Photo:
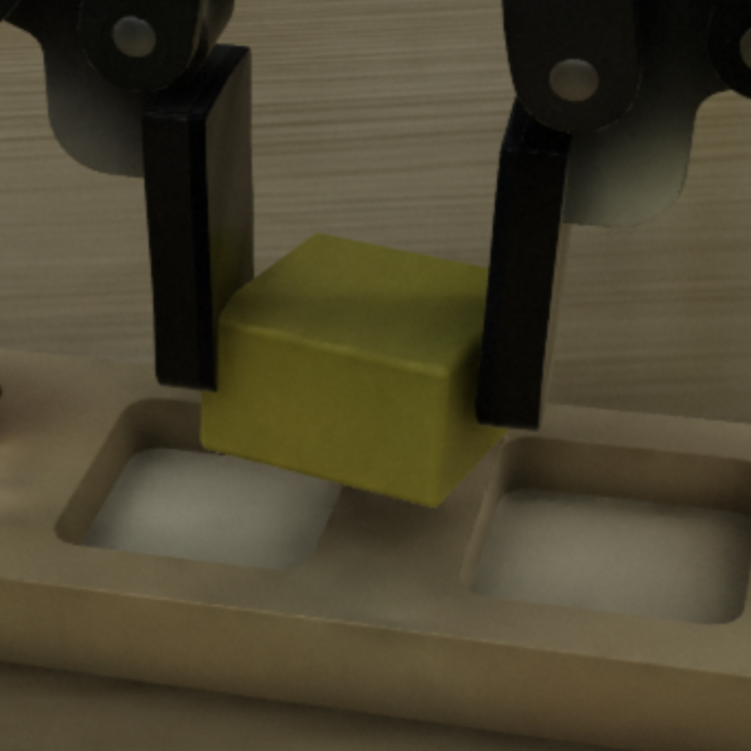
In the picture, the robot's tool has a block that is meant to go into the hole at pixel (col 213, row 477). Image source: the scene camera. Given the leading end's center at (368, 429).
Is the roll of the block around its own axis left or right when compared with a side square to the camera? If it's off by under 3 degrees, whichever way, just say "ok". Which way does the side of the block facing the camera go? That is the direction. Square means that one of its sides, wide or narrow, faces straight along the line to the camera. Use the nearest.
left

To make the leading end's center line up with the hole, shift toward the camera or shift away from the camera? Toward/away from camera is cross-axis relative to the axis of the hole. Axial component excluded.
away

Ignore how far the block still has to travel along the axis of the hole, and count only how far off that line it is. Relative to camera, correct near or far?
Far

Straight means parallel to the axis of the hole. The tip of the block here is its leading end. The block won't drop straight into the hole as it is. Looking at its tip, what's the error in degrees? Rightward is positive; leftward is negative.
-4°

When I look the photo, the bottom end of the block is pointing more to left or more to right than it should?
left

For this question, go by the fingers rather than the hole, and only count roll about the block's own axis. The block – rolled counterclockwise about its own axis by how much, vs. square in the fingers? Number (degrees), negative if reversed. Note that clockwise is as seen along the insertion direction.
-14

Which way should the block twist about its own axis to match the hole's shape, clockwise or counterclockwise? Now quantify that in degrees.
counterclockwise, 12 degrees

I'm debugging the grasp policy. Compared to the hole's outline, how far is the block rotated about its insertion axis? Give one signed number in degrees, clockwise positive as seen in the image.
12°

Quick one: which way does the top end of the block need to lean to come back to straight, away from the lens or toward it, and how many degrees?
Toward the lens, 5°

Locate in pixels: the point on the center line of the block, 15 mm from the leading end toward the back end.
(375, 315)

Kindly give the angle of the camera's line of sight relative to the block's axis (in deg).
63 degrees

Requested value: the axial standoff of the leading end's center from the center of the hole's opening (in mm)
14.7 mm

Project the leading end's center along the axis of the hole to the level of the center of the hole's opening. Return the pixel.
(369, 530)
